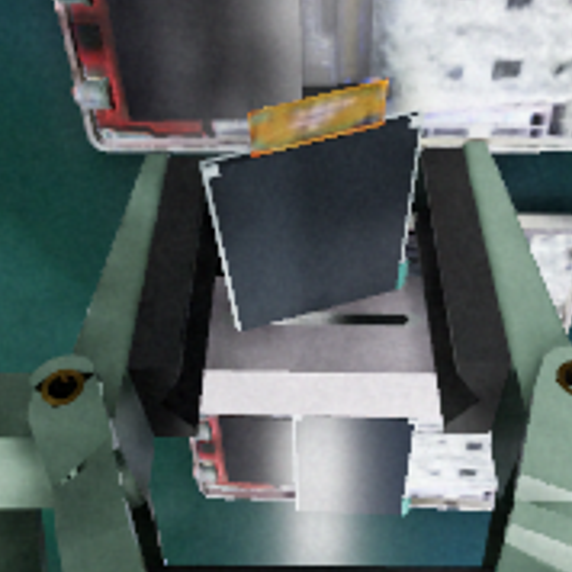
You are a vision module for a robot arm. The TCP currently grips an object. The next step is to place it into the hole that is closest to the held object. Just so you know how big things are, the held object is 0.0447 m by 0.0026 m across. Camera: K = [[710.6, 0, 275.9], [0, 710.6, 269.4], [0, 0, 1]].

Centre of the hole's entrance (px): (320, 319)
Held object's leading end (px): (322, 307)
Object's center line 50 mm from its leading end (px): (317, 177)
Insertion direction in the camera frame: [0.08, 0.42, 0.90]
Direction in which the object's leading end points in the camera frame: [0.08, 0.55, 0.83]
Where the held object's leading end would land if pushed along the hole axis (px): (322, 310)
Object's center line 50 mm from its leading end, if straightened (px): (317, 210)

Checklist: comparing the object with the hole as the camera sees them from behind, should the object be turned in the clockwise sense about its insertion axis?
Yes

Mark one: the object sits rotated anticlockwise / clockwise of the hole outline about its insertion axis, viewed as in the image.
anticlockwise

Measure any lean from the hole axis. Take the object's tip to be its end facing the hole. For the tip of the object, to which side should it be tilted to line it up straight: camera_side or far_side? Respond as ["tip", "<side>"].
["tip", "far_side"]

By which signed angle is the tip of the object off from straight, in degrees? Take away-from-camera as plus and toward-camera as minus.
-9°

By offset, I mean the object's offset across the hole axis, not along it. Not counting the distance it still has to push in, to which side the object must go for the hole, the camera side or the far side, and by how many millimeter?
To the camera side, 2.5 mm.

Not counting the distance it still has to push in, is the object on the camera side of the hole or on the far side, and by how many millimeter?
On the far side, 2.5 mm.

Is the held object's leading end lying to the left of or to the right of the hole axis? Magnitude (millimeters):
Right, 0.7 mm

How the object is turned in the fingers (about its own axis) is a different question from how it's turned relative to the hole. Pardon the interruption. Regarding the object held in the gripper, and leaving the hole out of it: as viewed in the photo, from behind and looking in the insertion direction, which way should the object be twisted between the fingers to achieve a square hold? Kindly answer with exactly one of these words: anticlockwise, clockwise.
clockwise
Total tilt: 9°
